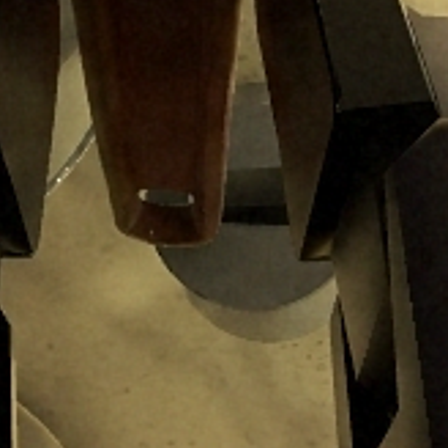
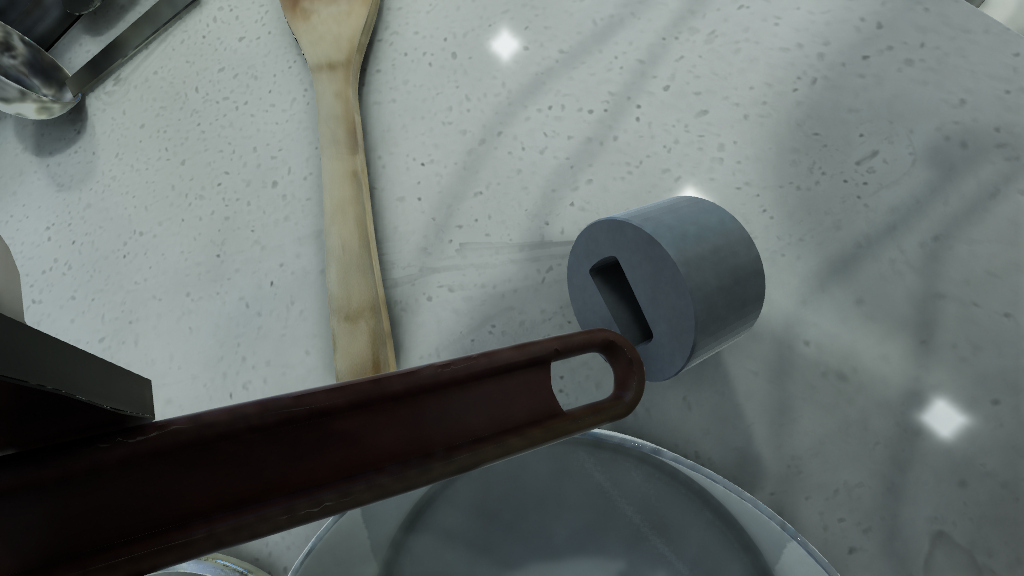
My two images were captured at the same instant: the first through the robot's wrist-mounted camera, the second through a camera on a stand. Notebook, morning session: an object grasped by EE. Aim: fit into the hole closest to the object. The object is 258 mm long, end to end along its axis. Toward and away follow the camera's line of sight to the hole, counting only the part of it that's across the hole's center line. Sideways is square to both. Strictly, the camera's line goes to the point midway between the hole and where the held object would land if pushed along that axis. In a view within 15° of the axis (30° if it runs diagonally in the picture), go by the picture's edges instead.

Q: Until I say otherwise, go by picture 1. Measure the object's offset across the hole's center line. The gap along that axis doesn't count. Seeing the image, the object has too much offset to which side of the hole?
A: The left
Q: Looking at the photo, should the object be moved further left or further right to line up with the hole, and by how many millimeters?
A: Further right, 18.3 mm
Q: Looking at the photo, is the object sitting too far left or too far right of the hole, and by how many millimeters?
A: Too far left, 18.3 mm
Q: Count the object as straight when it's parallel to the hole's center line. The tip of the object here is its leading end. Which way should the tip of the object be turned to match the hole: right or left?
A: Right
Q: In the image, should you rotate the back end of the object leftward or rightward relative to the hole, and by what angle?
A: Leftward, 9.7°
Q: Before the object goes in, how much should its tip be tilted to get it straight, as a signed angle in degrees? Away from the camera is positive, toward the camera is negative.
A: -3.6°
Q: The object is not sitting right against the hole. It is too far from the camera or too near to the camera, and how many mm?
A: Too near to the camera, by 5.1 mm.
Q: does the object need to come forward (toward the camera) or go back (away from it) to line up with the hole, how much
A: back, 5.1 mm
